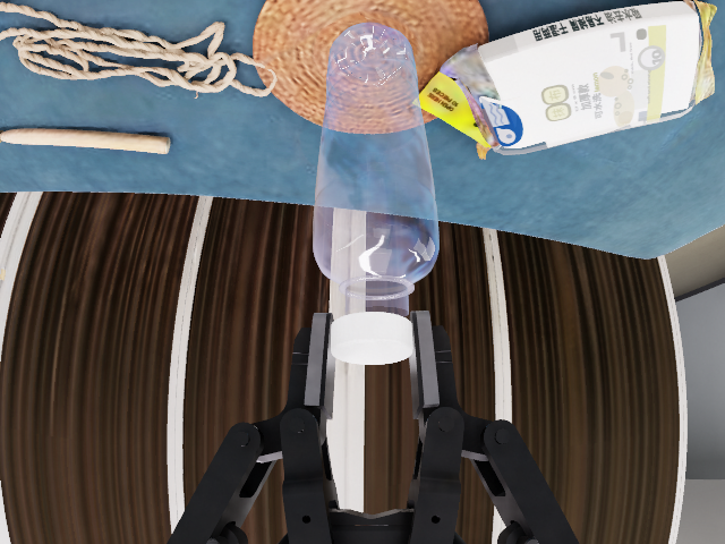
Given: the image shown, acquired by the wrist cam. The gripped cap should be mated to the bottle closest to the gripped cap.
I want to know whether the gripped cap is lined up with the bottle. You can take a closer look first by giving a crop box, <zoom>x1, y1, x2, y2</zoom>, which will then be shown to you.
<zoom>300, 220, 440, 360</zoom>
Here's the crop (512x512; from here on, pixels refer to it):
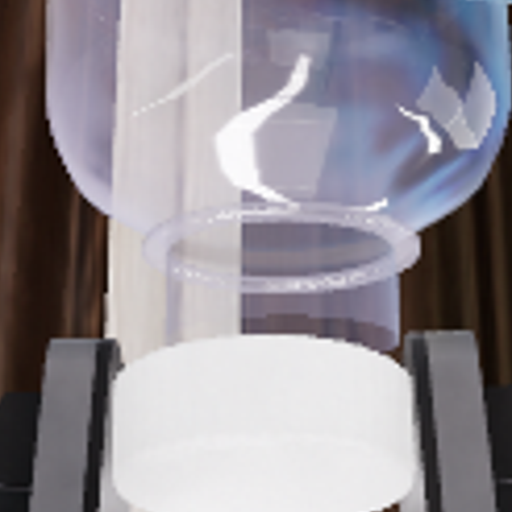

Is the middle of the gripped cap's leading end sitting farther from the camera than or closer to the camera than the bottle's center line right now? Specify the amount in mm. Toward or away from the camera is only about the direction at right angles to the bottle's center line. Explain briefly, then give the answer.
Leading end at (262, 393), bottle at (281, 257)
Gap along the axis ≈ 15.7 mm
Pushed straight on, it lands at (262, 251)
Its miss has a component of 6.2 px closer to the camera
Scale that way ≈ 2.65 px/mm
Offset = 6.2 / 2.65 = 2.3 mm
=> closer, 2.3 mm

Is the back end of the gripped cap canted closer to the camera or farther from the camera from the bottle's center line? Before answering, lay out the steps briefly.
If it were straight, the gripped cap would be seen about 79° from end-on
It's seen about 69° from end-on
Its back end leans 79 - 69 = 10° closer to the camera, so its leading end points farther from the camera
=> closer

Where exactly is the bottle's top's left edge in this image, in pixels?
(141, 258)

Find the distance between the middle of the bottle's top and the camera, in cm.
13.6 cm

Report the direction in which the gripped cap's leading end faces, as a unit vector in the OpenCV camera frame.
[0.00, -0.86, 0.51]
